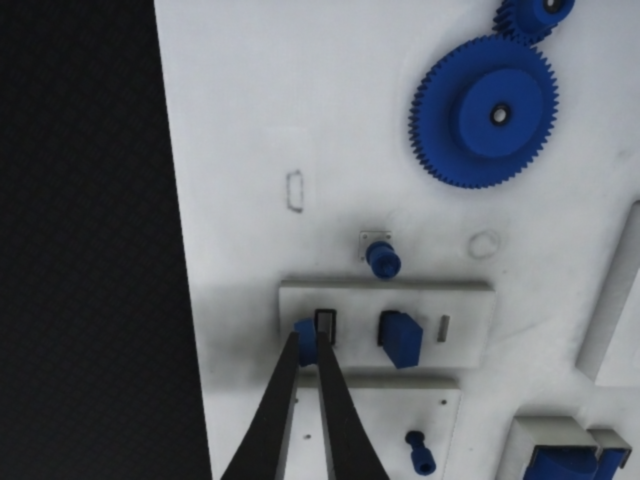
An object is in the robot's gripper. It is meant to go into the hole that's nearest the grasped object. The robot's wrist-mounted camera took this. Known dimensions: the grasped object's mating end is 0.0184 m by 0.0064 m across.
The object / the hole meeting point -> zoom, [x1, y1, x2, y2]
[230, 290, 360, 420]
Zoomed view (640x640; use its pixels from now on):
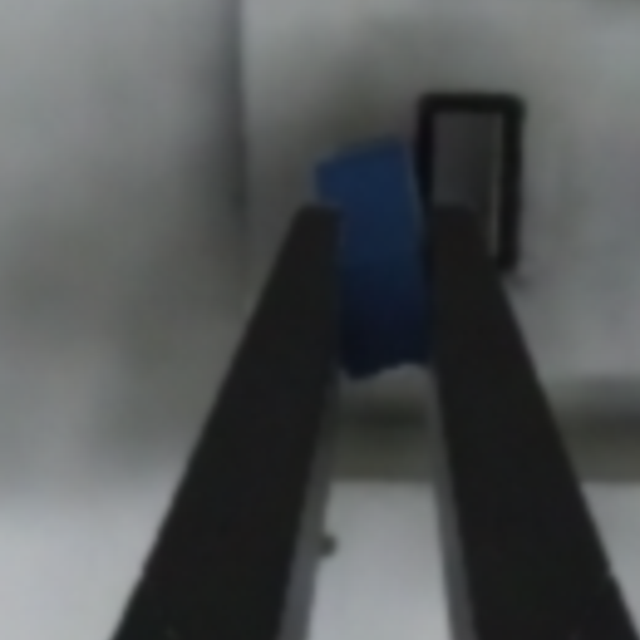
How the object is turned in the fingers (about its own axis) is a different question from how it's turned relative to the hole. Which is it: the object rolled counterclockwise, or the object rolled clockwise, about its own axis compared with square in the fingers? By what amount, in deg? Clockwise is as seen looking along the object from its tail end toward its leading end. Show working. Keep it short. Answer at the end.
Across its leading end, its midline runs from [358, 232] to [416, 217]
Square in the fingers, that would run from [357, 224] to [416, 225]
So it's rolled about 15° counterclockwise
Final answer: Counterclockwise, 15°
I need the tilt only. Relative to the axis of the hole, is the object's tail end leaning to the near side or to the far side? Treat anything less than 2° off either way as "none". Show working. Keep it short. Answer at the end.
If it were straight, the object would be seen about 36° from end-on
It's seen about 16° from end-on
Its tail end leans 36 - 16 = 20° to the near side, so its leading end points to the far side
Final answer: Near side
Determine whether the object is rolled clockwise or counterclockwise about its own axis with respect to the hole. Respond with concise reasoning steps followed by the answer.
Across its leading end, its midline runs from [358, 232] to [416, 217]
Matched to the hole, that would run from [357, 224] to [416, 225]
So it's rolled about 15° counterclockwise
Final answer: Counterclockwise
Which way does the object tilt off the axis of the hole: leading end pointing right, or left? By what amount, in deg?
Left, 1°
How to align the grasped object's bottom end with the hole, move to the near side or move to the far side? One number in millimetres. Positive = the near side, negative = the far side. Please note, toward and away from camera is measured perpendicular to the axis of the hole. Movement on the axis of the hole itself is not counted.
-0.4
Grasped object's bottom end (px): [387, 225]
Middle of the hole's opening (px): [465, 188]
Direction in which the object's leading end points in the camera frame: [-0.03, 0.04, 1.00]
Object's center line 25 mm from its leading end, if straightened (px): [380, 397]
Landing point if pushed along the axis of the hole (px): [388, 186]
